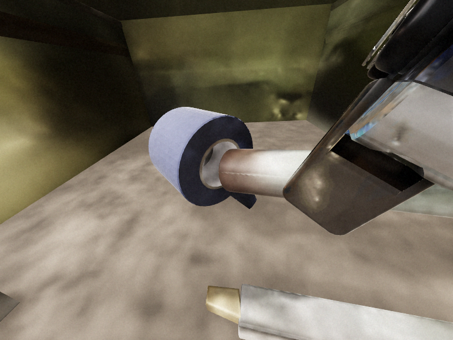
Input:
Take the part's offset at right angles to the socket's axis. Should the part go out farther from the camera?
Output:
No
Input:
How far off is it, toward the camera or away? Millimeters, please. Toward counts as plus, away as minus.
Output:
-4.0 mm
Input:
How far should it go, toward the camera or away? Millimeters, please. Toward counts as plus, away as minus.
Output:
+4.0 mm
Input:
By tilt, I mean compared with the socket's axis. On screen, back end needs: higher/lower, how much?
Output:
Lower, 18.9°
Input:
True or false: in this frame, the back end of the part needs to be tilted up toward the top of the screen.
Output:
False
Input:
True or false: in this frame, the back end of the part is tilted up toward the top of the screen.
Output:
True
